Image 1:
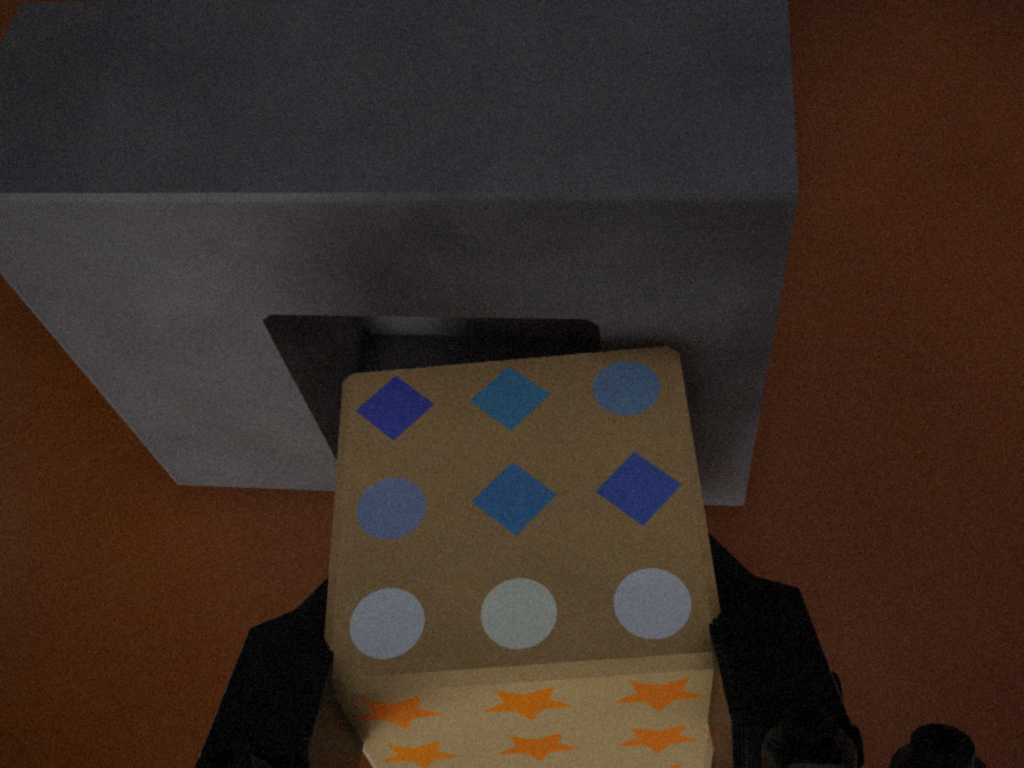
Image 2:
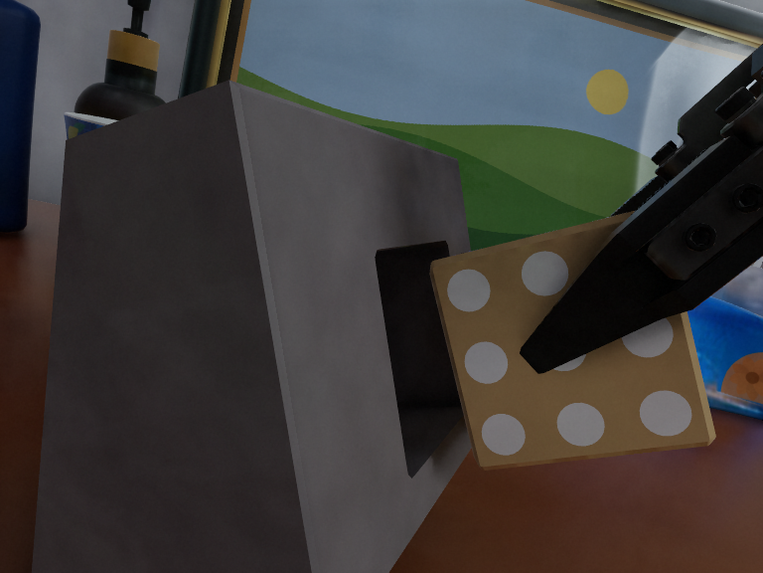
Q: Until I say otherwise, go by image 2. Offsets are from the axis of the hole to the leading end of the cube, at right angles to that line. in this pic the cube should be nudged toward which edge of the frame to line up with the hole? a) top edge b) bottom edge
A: a

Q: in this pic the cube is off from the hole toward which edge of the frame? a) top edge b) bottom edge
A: b

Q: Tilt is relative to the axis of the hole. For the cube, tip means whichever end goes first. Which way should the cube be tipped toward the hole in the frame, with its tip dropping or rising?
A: rising

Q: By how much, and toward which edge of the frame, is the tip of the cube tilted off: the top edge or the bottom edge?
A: 7° toward the bottom edge

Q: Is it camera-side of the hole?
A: No.

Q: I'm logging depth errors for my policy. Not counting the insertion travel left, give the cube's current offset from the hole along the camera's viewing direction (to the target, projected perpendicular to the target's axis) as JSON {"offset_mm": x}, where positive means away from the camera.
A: {"offset_mm": 13}

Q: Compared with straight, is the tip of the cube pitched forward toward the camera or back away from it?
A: The tip is pitched forward toward the camera.

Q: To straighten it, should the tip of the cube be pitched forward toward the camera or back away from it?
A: The tip should be pitched back away from the camera.
